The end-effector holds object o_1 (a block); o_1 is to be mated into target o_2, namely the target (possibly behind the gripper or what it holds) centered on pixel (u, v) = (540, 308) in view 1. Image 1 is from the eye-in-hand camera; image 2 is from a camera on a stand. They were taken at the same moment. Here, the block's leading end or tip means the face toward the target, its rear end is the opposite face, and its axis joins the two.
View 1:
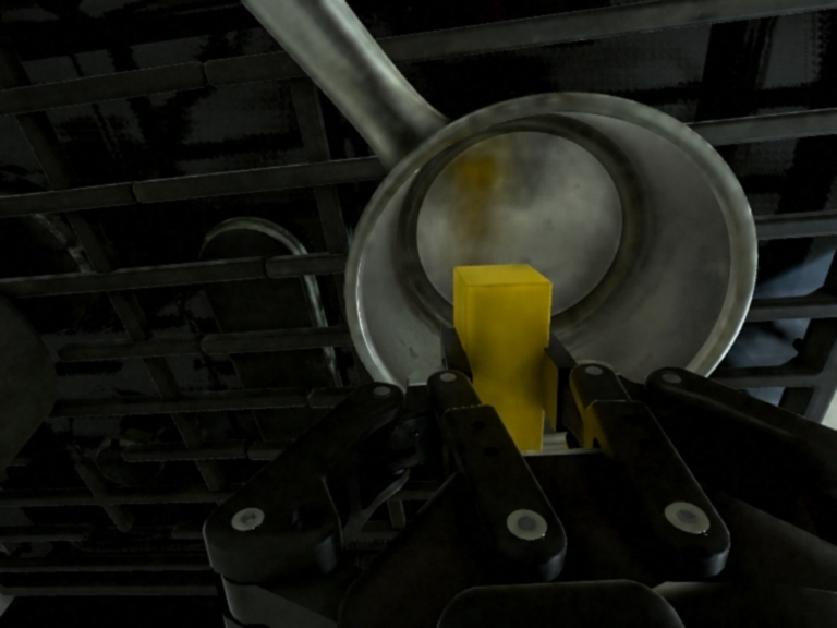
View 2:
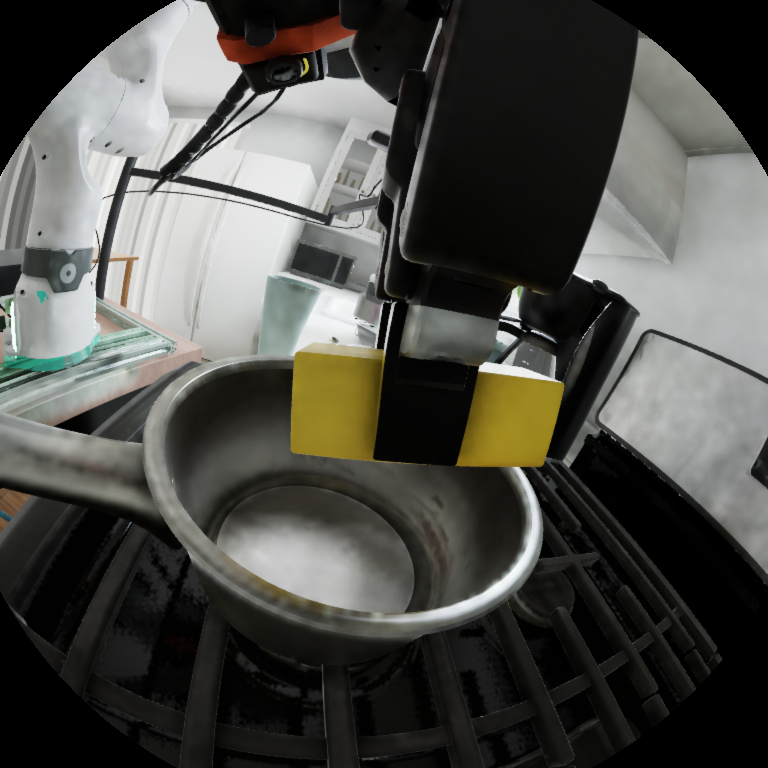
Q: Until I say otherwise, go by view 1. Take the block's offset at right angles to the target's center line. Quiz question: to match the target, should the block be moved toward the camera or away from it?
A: Toward it
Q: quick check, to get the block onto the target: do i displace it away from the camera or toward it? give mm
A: toward the camera, 11.2 mm
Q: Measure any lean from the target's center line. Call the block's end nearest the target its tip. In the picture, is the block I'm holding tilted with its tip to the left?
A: Yes
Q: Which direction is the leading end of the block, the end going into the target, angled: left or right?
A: left
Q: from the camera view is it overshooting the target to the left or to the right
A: to the left
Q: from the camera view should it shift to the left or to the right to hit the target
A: to the right
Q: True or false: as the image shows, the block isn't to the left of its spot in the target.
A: False
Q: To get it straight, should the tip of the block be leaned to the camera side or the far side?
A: Lean it 11° to the camera side.
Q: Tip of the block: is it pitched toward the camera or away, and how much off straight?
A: Away, 11°
